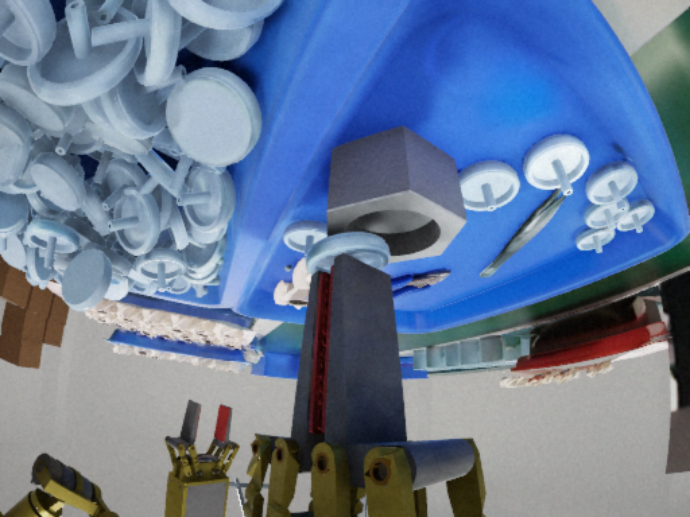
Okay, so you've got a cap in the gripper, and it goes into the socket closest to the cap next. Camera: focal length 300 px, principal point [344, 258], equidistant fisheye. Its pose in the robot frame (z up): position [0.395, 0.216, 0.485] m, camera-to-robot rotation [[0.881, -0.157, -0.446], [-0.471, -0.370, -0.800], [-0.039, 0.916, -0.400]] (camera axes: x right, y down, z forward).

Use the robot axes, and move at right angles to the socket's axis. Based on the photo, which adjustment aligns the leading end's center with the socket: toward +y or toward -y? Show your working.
Move to the right ≈ 17.7 mm, along [0.91, -0.41, 0.00]
Move further from the camera ≈ -2.0 mm, along [-0.41, -0.91, 0.00]
y: 17.7 × -0.41 + -2.0 × -0.91 = -5.4 mm
Answer: -y
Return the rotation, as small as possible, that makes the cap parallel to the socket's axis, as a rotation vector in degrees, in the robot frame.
[-5, -8, 0]
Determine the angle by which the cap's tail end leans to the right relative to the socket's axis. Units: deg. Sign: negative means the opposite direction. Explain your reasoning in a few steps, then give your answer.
Leading end at [346, 250]
10 mm back along its center line: [350, 274]
If it were straight, that would be at [345, 275]
The difference has a component of 4.5 px to the right
At about 2.68 px/mm, that's 4.5 / 2.68 = 1.7 mm
Its tail end leans asin(1.7 / 10) = 10° that way, so its leading end points to the left
Answer: 10
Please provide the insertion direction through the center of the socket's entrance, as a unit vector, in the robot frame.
[0.00, 0.00, -1.00]
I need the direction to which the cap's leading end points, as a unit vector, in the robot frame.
[-0.15, 0.09, -0.99]
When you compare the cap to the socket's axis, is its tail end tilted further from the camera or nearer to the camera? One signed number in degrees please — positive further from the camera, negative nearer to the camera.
1
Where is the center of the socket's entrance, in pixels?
[392, 236]
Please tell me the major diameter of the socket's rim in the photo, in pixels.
97
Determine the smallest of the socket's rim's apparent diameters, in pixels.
46
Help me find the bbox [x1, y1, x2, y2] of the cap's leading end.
[307, 231, 385, 266]
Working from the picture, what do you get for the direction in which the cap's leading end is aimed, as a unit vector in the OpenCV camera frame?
[-0.13, -0.91, 0.39]
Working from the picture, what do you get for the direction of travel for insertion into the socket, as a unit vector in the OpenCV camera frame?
[0.04, -0.92, 0.40]
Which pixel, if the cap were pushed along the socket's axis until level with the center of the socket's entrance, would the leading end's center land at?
[347, 238]
